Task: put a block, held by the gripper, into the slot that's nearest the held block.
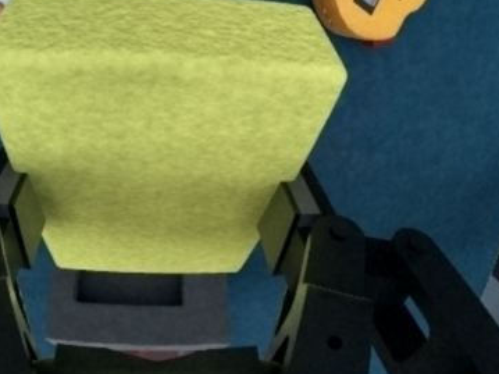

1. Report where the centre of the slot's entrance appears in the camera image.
(129, 283)

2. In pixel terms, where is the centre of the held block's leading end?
(148, 243)

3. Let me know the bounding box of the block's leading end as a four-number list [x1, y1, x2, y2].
[56, 210, 239, 273]

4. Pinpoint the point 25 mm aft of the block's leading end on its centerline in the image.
(150, 212)

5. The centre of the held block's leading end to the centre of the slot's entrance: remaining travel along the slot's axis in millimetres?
Can't tell exactly at this size: probably 109 to 136 mm. A closer look would settle it.

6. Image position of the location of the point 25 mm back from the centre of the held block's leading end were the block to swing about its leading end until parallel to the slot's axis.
(151, 214)

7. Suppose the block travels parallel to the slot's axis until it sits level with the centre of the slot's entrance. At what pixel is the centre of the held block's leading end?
(144, 306)

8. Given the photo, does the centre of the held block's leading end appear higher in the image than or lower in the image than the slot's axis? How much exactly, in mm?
lower, 15.6 mm

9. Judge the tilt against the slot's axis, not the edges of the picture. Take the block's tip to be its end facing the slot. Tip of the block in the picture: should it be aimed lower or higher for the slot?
higher

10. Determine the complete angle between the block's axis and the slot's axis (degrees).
2.3°

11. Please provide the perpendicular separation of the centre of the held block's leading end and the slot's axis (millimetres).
18.9 mm
